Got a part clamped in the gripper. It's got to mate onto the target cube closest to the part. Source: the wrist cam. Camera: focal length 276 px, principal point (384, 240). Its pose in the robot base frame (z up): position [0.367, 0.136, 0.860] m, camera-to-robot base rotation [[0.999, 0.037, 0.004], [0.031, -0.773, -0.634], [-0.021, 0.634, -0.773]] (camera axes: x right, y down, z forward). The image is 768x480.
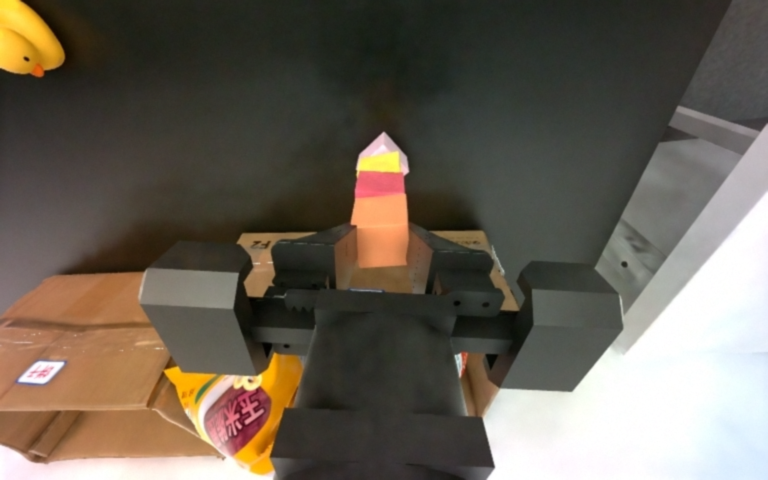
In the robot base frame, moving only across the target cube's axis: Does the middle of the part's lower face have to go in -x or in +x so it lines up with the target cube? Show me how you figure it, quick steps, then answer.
Move right ≈ -3.0 mm, along [1.00, -0.02, 0.00]
Move away from the camera ≈ 0.2 mm, along [-0.02, -1.00, 0.00]
x: -3.0 × 1.0 + 0.2 × -0.02 = -3.0 mm
Final answer: -x

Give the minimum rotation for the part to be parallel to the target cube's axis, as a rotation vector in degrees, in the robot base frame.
[-1, 0, 0]

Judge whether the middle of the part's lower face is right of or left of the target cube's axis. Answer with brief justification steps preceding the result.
Leading end at (383, 215), target cube at (379, 214)
Gap along the axis ≈ 2.1 mm
Pushed straight on, it lands at (383, 214)
Its miss has a component of 4.0 px right
Scale that way ≈ 1.36 px/mm
Offset = 4.0 / 1.36 = 2.9 mm
Final answer: right

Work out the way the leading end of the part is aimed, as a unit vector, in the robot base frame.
[0.00, 0.02, -1.00]

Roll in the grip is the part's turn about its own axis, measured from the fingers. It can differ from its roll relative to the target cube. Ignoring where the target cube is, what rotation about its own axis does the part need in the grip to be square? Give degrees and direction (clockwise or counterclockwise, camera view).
10° clockwise

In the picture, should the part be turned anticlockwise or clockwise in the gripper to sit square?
clockwise

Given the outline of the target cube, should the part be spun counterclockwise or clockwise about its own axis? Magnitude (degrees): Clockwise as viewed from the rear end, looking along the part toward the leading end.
9 degrees clockwise

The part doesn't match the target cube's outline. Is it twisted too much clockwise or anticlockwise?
anticlockwise
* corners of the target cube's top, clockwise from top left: (354, 191), (405, 193), (401, 234), (356, 233)
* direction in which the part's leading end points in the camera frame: [0.03, -0.65, 0.76]
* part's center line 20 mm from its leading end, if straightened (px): (382, 232)
